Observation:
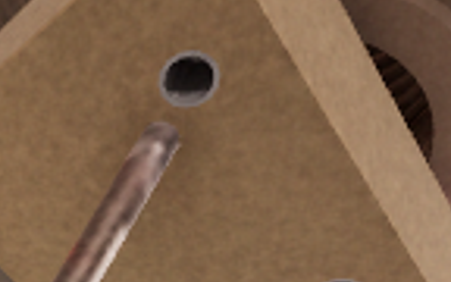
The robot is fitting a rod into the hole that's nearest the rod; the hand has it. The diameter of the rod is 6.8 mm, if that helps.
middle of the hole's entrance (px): (188,80)
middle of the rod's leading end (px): (160,138)
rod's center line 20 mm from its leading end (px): (109,224)
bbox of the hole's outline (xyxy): [163, 56, 213, 102]
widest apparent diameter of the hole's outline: 52 px
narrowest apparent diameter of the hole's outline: 45 px
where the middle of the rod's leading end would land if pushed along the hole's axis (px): (177,97)
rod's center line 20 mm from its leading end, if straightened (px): (125,224)

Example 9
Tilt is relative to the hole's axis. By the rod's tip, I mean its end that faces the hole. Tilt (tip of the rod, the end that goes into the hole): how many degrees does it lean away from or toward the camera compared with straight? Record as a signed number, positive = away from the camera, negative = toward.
-3.2°

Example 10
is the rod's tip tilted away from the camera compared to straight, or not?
no

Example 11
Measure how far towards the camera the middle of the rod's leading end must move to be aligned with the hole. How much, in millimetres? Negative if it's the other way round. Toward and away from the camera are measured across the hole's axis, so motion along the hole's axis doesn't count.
3

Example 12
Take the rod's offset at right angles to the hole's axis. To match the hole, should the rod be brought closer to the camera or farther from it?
Closer

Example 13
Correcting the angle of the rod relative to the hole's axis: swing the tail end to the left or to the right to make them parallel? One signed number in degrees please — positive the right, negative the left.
6.9

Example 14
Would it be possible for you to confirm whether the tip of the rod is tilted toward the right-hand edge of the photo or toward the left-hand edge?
It is tilted toward the right-hand edge.
